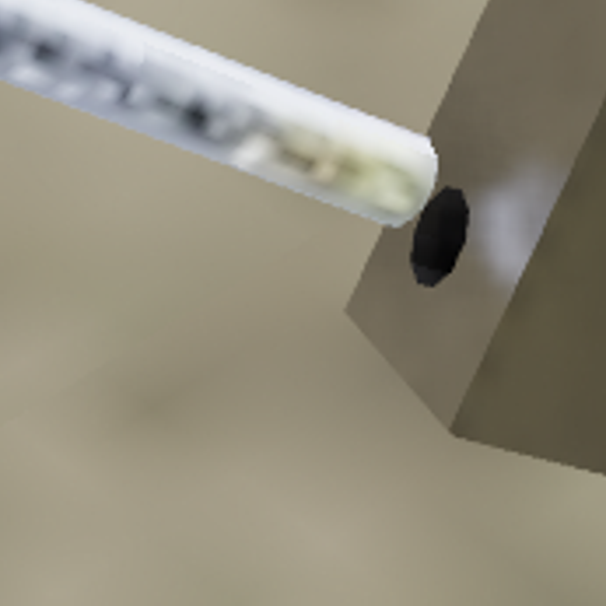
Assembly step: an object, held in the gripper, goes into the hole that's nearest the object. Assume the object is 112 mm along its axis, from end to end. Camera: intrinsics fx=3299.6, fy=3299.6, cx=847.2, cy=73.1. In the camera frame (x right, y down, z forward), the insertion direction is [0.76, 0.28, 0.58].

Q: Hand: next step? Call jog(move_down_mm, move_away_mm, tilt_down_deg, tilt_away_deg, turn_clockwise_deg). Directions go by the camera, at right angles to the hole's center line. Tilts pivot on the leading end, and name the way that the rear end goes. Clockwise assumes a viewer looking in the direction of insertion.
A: jog(2.8, 3.0, 3, 2, 0)
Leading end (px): (412, 184)
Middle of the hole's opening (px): (439, 236)
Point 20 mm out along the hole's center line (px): (176, 158)
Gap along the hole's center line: 5 mm
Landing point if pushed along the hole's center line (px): (473, 202)
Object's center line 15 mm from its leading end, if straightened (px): (212, 122)
